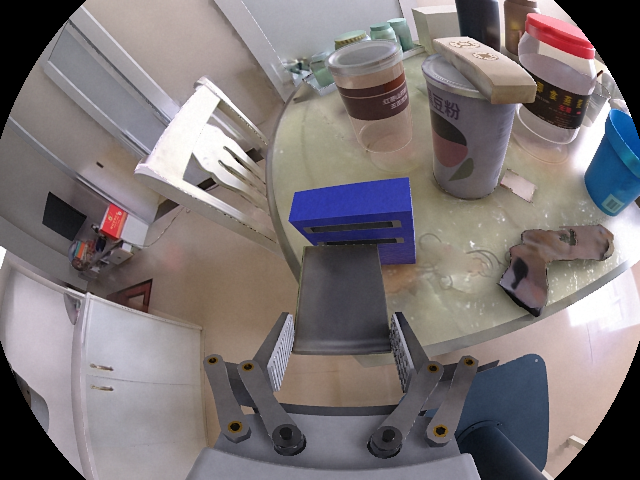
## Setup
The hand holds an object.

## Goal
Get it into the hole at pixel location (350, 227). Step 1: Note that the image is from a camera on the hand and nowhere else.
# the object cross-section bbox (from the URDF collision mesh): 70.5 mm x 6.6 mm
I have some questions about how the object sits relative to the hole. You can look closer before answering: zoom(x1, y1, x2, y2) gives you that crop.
zoom(200, 130, 440, 370)
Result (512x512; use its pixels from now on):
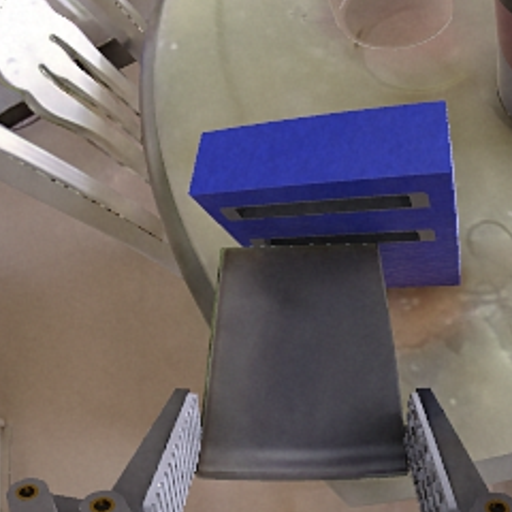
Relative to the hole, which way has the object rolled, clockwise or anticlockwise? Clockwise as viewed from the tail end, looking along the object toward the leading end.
Clockwise
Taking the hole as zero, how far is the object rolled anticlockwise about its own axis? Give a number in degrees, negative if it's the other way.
-16
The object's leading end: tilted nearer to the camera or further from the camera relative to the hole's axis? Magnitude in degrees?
Further, 20 degrees
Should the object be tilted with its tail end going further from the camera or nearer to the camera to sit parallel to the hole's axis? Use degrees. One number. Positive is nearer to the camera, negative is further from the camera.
-20
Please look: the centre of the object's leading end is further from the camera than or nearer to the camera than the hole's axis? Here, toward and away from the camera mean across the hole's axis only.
Further
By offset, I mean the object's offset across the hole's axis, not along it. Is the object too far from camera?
Yes
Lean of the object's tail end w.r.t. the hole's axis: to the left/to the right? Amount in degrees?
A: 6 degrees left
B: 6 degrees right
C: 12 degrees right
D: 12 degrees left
B
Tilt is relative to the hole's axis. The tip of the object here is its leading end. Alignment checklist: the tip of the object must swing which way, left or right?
right
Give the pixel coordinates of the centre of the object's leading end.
[299, 248]
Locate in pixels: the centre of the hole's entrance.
[320, 207]
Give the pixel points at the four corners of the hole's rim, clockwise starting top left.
[233, 208], [409, 194], [412, 207], [243, 218]
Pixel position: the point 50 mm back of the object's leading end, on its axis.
[301, 343]
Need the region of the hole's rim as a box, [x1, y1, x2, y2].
[233, 194, 412, 218]
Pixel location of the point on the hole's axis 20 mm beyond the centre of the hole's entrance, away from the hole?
[316, 252]
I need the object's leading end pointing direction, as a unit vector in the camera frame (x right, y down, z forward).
[0.04, -0.71, 0.70]
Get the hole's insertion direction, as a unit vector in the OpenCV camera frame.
[0.13, -0.91, 0.40]
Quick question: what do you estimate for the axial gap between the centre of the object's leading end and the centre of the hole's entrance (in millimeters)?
8.3 mm
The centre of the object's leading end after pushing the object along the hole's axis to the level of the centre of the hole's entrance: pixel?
[301, 231]
